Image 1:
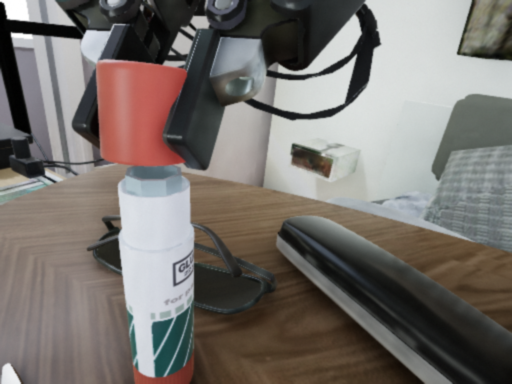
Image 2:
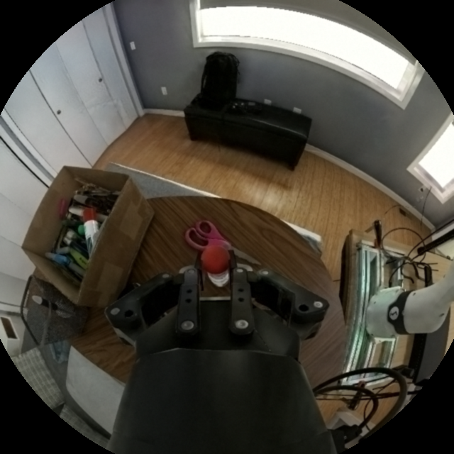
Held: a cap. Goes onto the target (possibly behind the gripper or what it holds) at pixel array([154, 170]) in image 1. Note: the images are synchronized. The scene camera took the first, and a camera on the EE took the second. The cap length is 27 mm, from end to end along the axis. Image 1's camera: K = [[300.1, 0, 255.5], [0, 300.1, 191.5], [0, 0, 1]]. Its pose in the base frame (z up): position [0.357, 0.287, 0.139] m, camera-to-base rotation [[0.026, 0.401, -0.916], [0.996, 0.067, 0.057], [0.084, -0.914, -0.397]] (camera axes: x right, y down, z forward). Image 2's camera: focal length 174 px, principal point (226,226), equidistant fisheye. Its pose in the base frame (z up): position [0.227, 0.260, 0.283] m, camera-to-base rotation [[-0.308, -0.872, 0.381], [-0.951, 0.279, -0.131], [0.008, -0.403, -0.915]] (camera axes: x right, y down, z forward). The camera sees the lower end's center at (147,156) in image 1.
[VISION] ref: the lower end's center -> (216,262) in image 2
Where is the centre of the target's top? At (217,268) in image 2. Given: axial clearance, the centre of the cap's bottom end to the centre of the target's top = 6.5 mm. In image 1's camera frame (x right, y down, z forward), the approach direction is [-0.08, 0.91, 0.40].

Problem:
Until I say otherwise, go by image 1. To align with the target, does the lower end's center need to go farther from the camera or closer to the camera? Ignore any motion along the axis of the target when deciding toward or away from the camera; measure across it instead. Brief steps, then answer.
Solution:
Lower end at (147,156), target at (154,170)
Gap along the axis ≈ 6.5 mm
Pushed straight on, it lands at (149,175)
Its miss has a component of 4.6 px closer to the camera
Scale that way ≈ 1.06 px/mm
Offset = 4.6 / 1.06 = 4.3 mm
Final answer: farther
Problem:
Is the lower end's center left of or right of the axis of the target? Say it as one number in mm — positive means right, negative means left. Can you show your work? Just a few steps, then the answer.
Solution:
Lower end at (147,156), target at (154,170)
Gap along the axis ≈ 6.5 mm
Pushed straight on, it lands at (149,175)
Its miss has a component of 5.5 px left
Scale that way ≈ 3.2 px/mm
Offset = 5.5 / 3.2 = 1.7 mm
Final answer: -1.7
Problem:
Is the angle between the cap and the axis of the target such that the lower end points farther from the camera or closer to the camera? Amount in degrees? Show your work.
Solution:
If it were straight, the cap would be seen about 73° from end-on
It's seen about 78° from end-on
Its tail end leans 78 - 73 = 5° farther from the camera, so its lower end points closer to the camera
Final answer: closer, 5 degrees
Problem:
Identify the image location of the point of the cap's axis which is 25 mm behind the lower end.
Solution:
(146,71)
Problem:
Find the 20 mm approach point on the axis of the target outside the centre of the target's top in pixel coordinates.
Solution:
(151,110)
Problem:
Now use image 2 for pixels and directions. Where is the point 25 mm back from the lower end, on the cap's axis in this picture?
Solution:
(215,259)
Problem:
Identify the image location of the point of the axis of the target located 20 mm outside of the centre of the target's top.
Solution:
(216,264)
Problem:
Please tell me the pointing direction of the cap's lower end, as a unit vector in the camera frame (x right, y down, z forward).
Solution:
[-0.03, 0.31, 0.95]
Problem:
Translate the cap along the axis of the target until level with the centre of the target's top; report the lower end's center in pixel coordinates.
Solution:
(216,263)
